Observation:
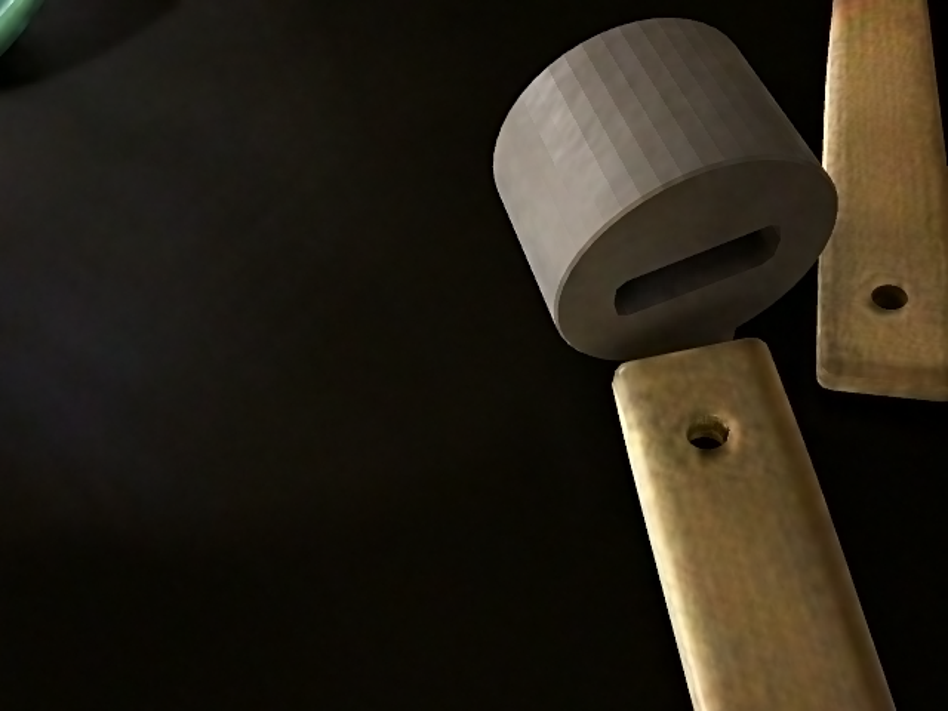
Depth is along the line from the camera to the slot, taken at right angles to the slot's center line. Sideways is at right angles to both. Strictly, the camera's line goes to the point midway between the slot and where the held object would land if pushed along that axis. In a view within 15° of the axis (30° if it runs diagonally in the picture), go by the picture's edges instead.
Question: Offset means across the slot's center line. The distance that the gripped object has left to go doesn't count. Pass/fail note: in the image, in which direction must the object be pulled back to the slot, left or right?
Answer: Right

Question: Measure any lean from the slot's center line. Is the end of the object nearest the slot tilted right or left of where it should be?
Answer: right

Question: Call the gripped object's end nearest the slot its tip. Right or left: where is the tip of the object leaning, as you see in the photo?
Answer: right

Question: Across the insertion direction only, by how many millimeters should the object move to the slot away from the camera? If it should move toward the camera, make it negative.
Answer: -11.1 mm
